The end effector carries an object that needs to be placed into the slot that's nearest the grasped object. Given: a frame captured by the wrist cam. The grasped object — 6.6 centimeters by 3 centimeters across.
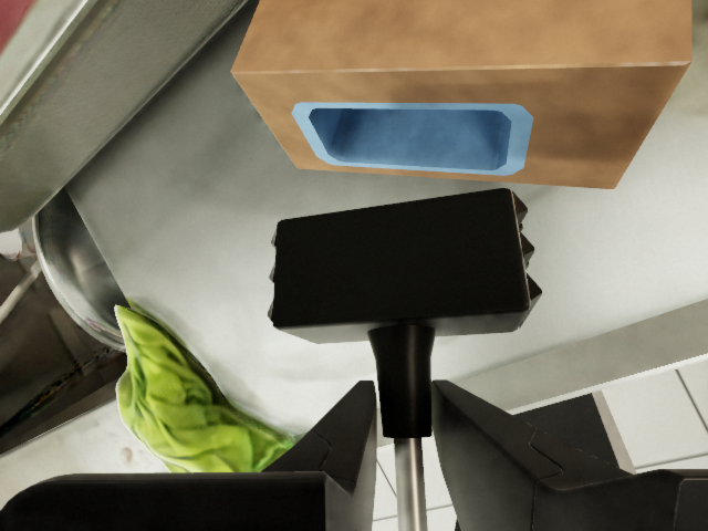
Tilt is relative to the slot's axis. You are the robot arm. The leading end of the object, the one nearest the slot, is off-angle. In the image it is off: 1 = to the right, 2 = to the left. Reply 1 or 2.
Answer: 2
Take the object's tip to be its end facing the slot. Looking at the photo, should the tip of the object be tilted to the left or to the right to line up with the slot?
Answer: To the right.
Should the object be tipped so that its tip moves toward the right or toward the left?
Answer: Its tip should move toward the right.
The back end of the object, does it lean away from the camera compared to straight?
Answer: No
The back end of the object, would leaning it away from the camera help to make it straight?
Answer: Yes
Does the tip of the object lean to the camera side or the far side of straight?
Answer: It leans to the far side, by 2°.
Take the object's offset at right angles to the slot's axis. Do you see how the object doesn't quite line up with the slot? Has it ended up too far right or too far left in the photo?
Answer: It's ended up too far right.
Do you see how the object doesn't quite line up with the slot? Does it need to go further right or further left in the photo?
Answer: It needs to go further left.
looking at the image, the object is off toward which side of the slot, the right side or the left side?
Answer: the right side
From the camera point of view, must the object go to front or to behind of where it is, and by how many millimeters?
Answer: To behind, 16.5 mm
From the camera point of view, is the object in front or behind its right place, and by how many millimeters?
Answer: In front, 16.5 mm
